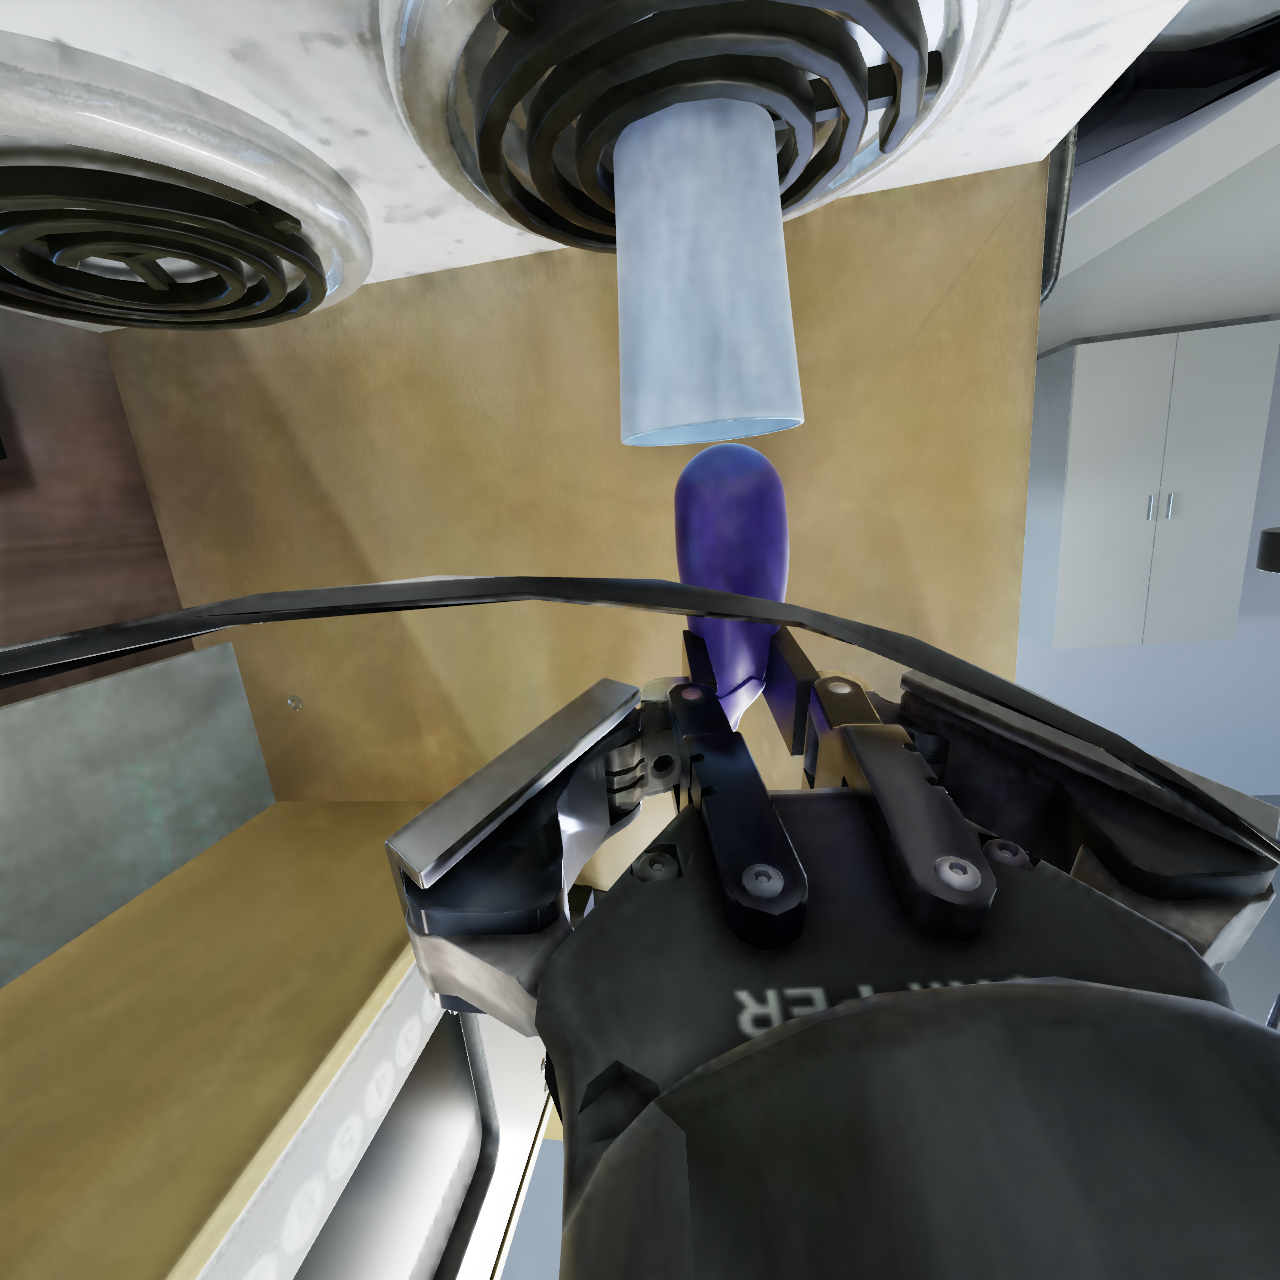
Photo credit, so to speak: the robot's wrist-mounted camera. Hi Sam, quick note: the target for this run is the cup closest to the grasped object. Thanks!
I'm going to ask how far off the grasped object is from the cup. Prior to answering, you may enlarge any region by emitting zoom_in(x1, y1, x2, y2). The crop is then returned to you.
zoom_in(360, 250, 890, 780)
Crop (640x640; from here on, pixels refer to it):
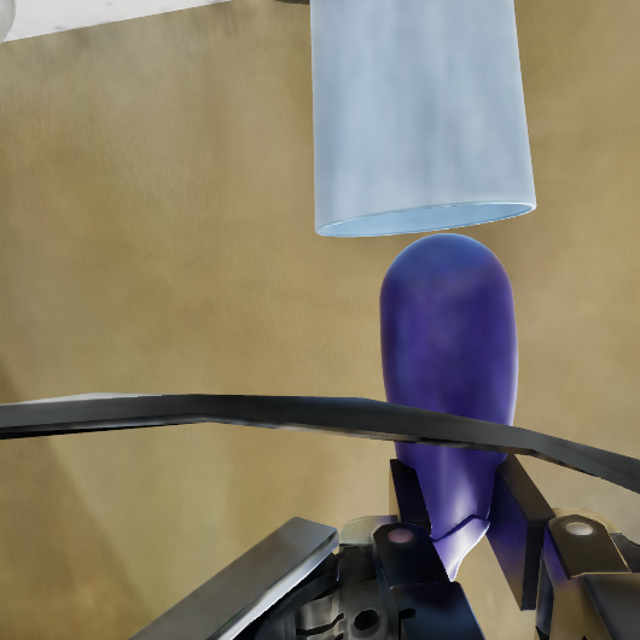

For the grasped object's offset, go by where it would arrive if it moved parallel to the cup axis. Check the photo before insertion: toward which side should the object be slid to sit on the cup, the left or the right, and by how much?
The left, 3.5 mm
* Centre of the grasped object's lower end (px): [440, 233]
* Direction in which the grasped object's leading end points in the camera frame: [-0.10, -0.95, -0.31]

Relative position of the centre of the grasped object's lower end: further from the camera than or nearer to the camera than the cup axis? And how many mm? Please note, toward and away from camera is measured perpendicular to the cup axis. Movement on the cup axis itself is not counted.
Hard to tell from this view: somewhere between 6.0 mm nearer and 5.0 mm further. I'd look again from closer, or from another side.

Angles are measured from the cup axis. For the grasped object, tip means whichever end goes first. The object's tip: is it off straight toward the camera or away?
Toward, by 4°.

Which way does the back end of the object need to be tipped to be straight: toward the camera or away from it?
The back end needs to be tipped toward the camera.
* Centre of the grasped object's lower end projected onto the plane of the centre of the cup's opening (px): [439, 219]
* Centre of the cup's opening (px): [423, 221]
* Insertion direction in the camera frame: [-0.09, -0.97, -0.23]
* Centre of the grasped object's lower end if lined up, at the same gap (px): [424, 235]
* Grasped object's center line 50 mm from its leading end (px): [450, 448]
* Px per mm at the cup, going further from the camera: 0.5
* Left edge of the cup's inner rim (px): [320, 233]
